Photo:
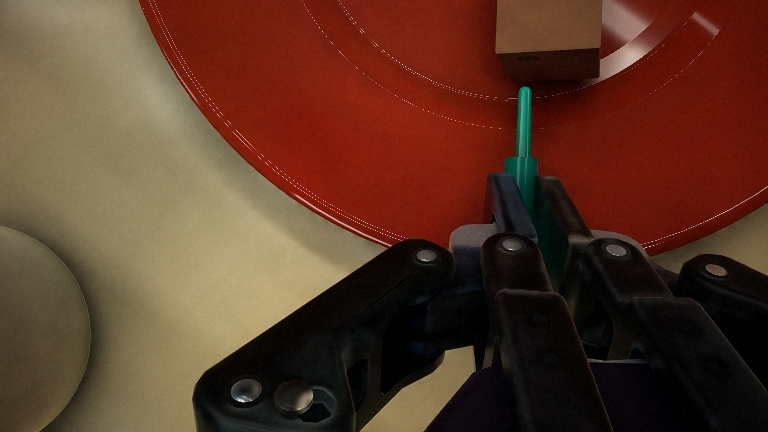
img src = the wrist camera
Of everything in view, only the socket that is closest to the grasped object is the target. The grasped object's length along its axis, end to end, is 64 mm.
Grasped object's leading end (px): (525, 87)
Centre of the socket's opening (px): (528, 58)
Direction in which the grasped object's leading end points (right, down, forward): [0.05, -0.99, 0.11]
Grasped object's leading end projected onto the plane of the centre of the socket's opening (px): (526, 56)
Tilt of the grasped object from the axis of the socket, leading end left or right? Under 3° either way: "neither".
neither
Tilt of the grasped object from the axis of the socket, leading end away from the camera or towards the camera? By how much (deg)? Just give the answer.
5.9° away
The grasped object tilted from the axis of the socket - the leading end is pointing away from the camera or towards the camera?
Away
